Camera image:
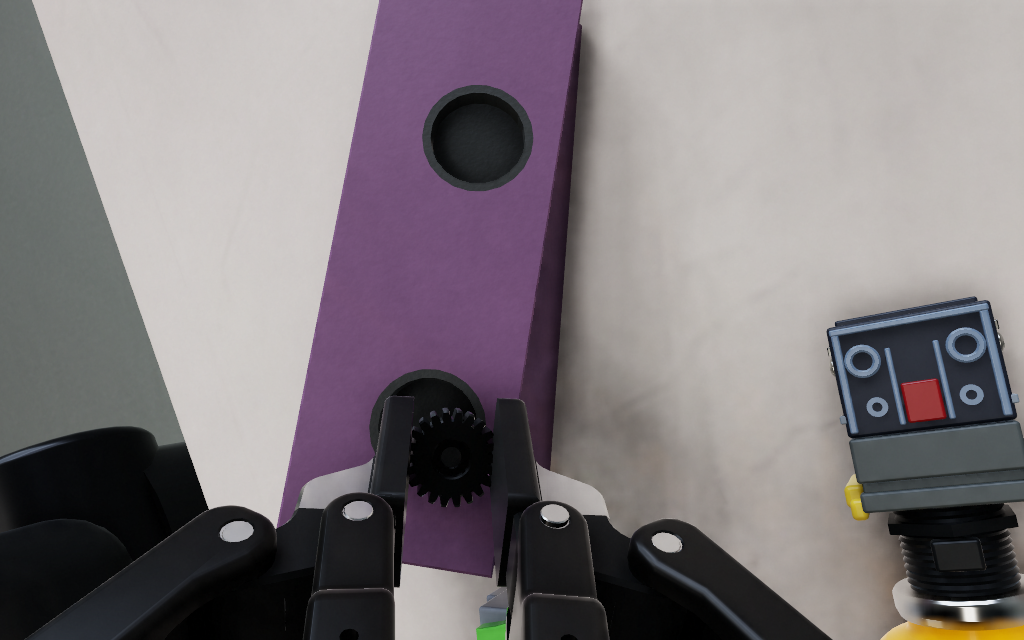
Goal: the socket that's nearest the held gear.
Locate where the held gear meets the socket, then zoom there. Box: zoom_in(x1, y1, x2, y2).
zoom_in(370, 290, 640, 560)
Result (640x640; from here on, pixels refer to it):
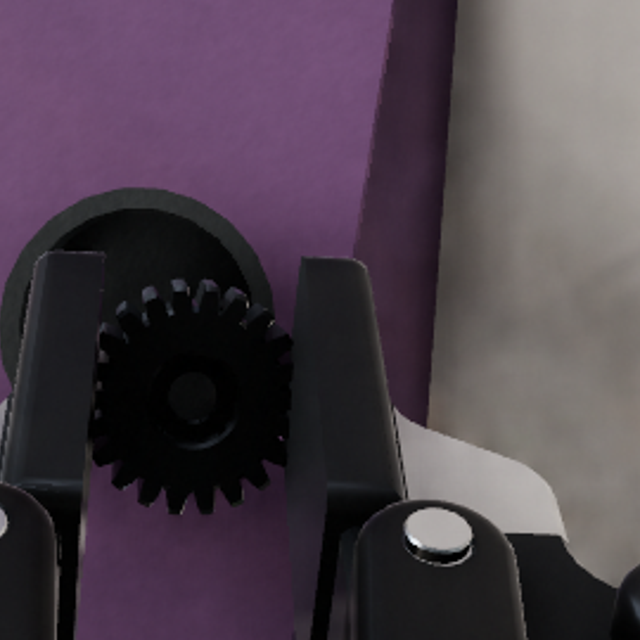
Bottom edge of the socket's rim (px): (135, 445)
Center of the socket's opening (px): (137, 325)
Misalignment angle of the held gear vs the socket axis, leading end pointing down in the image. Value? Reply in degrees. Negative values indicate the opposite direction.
-4
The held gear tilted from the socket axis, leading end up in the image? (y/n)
Yes
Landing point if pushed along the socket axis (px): (193, 383)
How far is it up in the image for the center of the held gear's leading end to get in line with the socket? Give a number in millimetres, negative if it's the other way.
6.0
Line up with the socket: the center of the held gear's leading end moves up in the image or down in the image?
Up
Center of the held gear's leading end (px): (189, 386)
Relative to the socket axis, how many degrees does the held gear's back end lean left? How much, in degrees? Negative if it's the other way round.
-6
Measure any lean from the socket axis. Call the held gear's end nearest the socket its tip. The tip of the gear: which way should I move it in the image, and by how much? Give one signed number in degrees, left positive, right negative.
-6°
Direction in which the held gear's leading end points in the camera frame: [-0.11, 0.06, 0.99]
